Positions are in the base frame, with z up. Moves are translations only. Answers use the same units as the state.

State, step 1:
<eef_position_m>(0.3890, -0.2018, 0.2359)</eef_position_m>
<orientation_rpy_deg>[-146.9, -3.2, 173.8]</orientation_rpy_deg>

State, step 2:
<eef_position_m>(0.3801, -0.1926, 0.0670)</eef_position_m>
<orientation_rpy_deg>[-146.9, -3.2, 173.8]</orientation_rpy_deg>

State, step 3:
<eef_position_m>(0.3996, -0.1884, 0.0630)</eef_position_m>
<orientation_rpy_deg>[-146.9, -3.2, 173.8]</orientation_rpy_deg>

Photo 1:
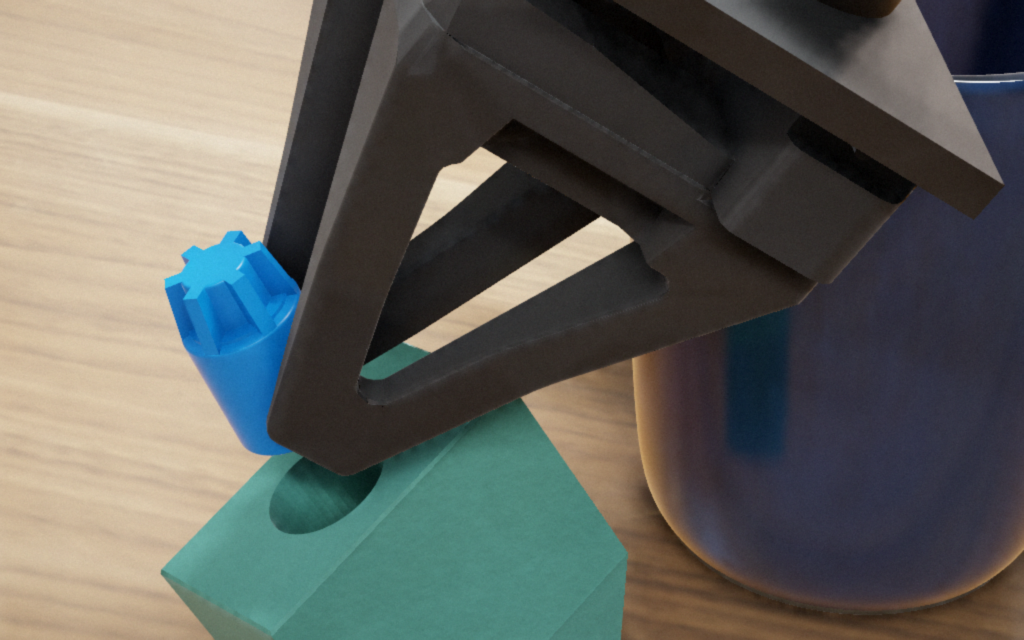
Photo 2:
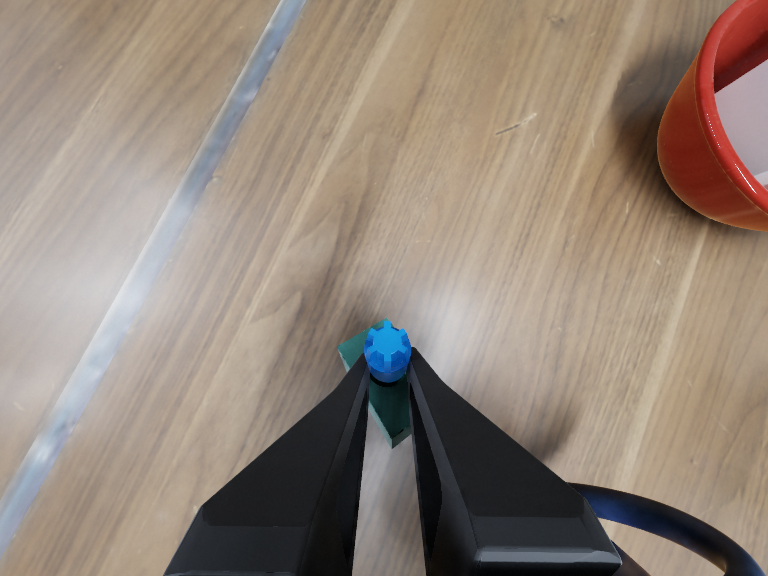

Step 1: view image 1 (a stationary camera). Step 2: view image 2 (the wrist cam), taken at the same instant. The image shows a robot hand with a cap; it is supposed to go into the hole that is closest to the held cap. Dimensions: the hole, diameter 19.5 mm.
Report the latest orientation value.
[-146.9, -3.2, 173.8]
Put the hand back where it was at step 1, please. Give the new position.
(0.3890, -0.2018, 0.2359)
